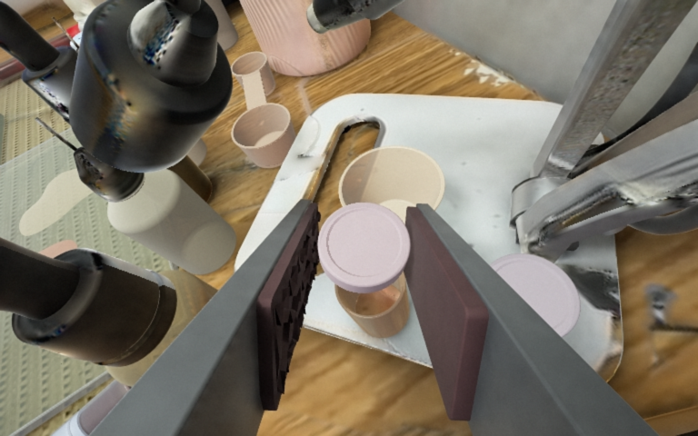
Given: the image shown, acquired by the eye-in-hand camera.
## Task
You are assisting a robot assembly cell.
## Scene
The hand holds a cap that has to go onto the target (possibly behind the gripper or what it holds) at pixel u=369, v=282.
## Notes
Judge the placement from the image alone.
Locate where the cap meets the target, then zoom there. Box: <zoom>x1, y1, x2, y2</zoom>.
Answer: <zoom>250, 180, 450, 380</zoom>
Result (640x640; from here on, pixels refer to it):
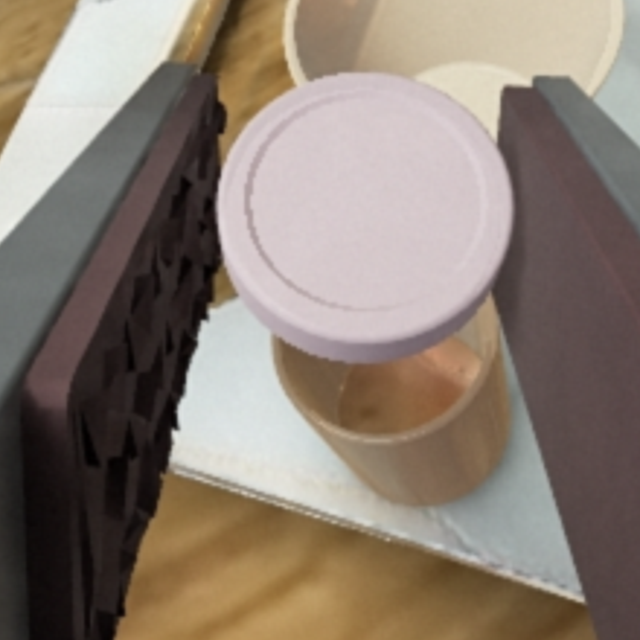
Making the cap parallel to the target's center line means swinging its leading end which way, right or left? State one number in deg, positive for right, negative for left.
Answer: 9.9
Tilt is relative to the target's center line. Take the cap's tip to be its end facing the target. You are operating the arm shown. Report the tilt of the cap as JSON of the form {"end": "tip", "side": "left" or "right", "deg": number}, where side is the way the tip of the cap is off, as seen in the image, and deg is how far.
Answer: {"end": "tip", "side": "left", "deg": 9.9}
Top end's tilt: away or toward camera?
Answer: toward
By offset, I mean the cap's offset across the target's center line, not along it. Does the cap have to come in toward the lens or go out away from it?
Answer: in
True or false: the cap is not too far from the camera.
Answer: False
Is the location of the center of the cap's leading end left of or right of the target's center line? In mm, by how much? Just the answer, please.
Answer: right, 1.8 mm
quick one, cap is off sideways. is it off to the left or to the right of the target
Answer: to the right
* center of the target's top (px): (382, 327)
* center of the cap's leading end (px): (362, 224)
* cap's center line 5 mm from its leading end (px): (364, 199)
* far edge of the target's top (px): (343, 230)
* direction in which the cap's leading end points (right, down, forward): [0.00, 0.48, 0.88]
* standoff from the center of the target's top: 14.1 mm
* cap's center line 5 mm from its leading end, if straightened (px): (352, 197)
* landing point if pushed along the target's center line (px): (386, 286)
